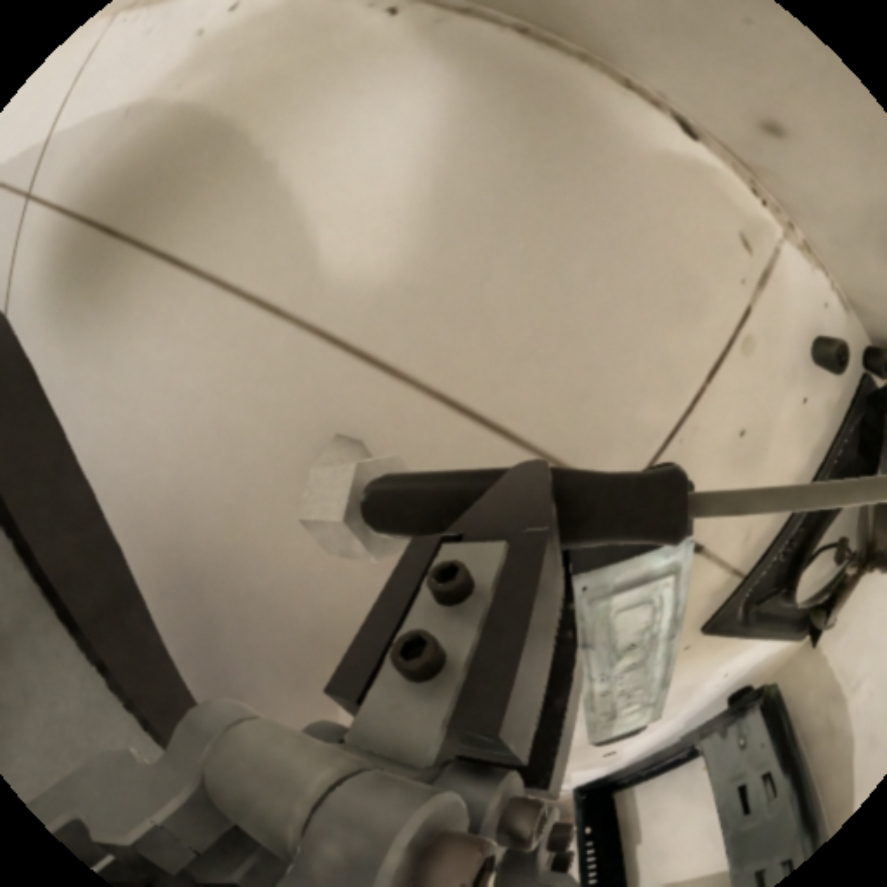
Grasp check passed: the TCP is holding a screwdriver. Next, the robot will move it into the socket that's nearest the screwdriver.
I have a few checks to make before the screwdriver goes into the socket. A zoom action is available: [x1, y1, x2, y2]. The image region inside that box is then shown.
[210, 280, 640, 710]
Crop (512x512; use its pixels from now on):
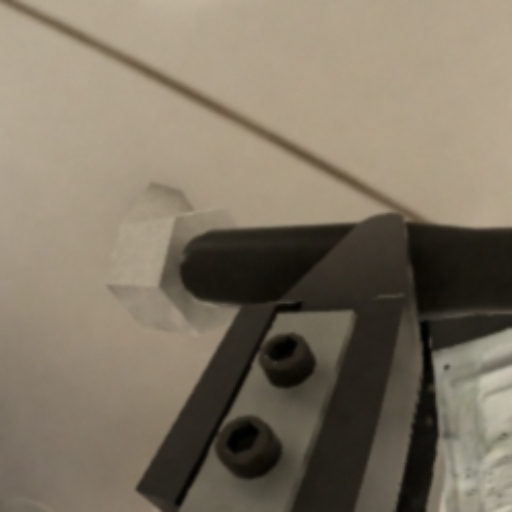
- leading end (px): [200, 267]
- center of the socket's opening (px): [212, 269]
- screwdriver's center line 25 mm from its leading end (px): [286, 270]
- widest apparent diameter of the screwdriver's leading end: 67 px
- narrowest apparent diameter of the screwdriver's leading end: 47 px
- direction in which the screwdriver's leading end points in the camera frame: [-0.82, 0.07, 0.57]
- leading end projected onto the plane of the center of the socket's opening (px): [185, 267]
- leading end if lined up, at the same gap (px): [227, 269]
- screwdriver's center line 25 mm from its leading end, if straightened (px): [278, 264]

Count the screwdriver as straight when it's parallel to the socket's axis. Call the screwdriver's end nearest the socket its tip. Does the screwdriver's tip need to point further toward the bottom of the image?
Yes

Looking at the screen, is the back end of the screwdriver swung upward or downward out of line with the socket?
downward

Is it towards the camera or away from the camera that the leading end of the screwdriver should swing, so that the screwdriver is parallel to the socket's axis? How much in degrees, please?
6° away

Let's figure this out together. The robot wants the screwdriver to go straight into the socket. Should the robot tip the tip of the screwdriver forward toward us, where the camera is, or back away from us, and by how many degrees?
Back away from us, 6 degrees.

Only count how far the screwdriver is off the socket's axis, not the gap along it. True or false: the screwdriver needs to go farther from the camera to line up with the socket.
True

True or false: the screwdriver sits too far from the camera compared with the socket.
False
